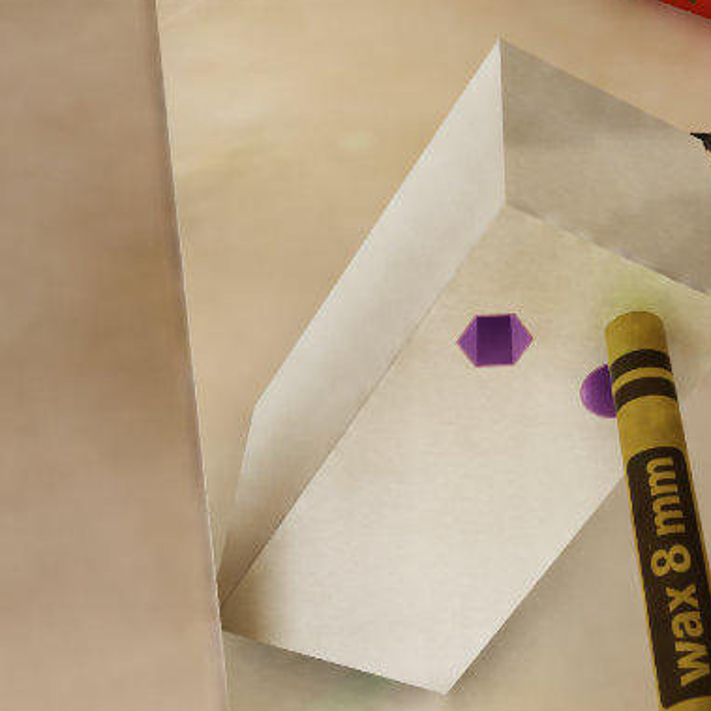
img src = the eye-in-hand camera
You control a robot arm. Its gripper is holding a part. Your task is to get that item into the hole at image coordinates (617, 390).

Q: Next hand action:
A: Swing the part's rear end 15° nearer to the camera, pivoting on its leading end. Shift the part 0.0035 m to the left and 0.0142 m further from the camera. Then push it straight in.
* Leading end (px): (633, 327)
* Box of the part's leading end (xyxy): [603, 309, 663, 344]
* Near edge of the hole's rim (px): (613, 364)
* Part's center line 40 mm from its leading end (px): (685, 635)
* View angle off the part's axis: 56°
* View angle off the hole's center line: 44°
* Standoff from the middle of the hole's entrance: 0.0039 m
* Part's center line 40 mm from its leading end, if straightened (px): (677, 581)
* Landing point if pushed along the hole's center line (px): (630, 308)
